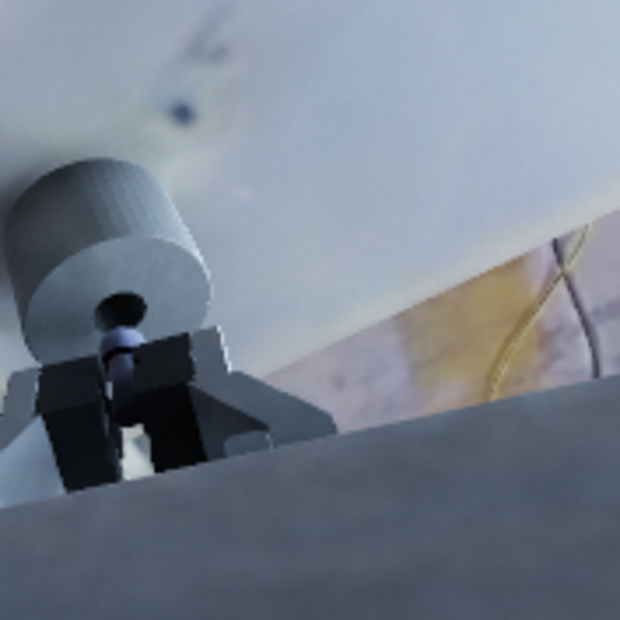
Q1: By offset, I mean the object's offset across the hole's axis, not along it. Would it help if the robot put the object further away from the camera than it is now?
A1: No
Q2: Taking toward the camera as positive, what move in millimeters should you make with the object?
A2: 2.9 mm
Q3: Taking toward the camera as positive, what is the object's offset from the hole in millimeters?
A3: -2.9 mm
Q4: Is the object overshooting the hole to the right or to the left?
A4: left
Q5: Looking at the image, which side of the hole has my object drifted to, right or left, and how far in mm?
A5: Left, 1.5 mm
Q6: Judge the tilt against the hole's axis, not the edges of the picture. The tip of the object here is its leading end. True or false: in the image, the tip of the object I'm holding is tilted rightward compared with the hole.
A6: True
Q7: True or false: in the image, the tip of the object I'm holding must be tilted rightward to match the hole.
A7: False
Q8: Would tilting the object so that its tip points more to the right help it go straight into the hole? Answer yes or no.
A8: no
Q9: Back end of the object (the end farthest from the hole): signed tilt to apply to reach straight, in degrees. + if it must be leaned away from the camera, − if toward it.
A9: 9°
